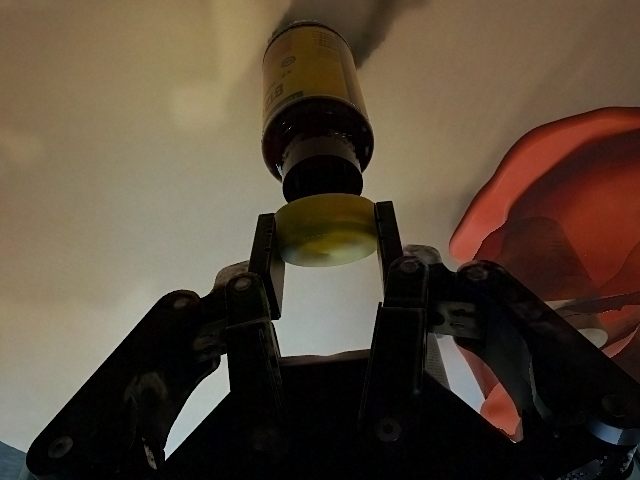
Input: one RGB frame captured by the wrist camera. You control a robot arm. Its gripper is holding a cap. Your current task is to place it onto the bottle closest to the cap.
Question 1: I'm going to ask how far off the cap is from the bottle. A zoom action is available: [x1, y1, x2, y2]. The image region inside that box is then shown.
[240, 130, 410, 300]
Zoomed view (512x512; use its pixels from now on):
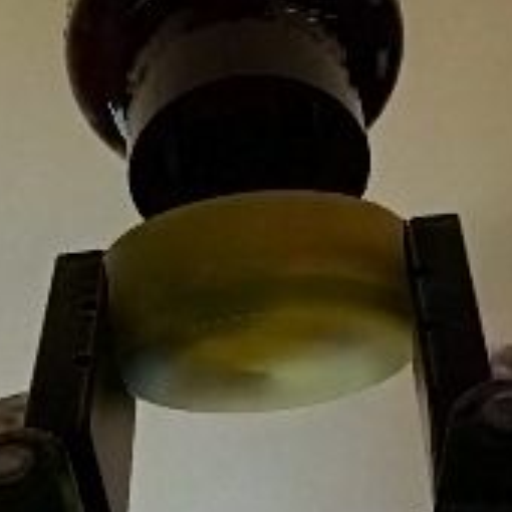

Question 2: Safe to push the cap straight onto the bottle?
Not yet. Tilt the cap's rear end 22.6 degrees nearer to the camera, pivoting on its leading end. Shift the cap 1.8 mm nearer to the camera. Then guide it straight on.

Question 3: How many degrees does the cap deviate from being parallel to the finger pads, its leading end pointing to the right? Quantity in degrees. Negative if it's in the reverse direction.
-1.1
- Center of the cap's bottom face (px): [256, 261]
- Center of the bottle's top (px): [250, 174]
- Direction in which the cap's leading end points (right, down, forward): [-0.10, -0.93, 0.36]
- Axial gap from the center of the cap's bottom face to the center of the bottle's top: 14.9 mm
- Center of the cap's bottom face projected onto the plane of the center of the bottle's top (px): [248, 185]
